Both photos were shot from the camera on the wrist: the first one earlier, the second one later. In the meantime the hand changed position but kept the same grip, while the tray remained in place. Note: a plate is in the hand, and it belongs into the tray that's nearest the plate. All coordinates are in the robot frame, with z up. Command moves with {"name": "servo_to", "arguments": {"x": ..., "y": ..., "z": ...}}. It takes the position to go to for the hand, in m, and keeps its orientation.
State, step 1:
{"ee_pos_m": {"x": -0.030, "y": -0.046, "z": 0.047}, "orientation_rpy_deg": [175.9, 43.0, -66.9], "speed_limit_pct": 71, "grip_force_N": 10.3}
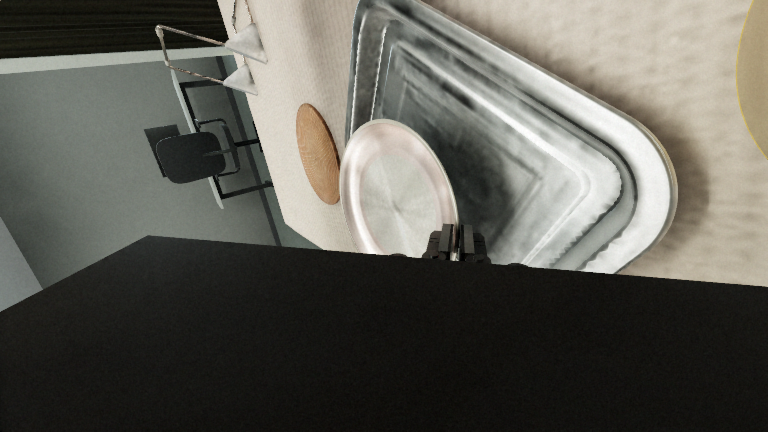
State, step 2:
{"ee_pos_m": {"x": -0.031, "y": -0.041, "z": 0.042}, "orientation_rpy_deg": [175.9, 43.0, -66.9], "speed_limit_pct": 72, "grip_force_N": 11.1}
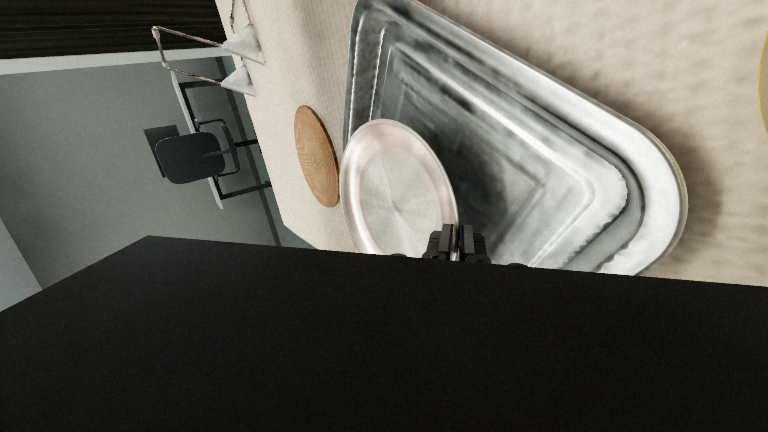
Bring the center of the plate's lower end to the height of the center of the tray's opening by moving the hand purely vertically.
{"name": "servo_to", "arguments": {"x": -0.031, "y": -0.041, "z": 0.024}}

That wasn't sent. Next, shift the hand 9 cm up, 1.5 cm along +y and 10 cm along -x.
{"name": "servo_to", "arguments": {"x": -0.131, "y": -0.026, "z": 0.132}}

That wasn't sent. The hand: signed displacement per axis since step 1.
{"x": -0.001, "y": 0.005, "z": -0.005}
